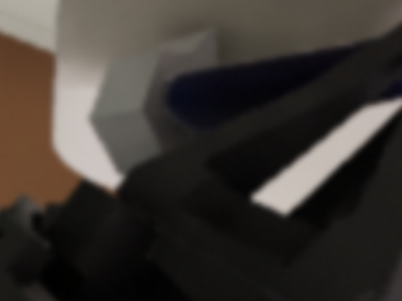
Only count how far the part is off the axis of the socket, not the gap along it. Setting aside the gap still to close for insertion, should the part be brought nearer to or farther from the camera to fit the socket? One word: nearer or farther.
farther
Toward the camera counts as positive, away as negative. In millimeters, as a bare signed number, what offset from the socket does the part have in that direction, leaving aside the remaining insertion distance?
7.3
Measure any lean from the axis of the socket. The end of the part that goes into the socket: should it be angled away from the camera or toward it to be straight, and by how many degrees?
Away from the camera, 4°
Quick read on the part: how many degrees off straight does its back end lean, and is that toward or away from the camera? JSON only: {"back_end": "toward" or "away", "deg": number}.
{"back_end": "away", "deg": 4}
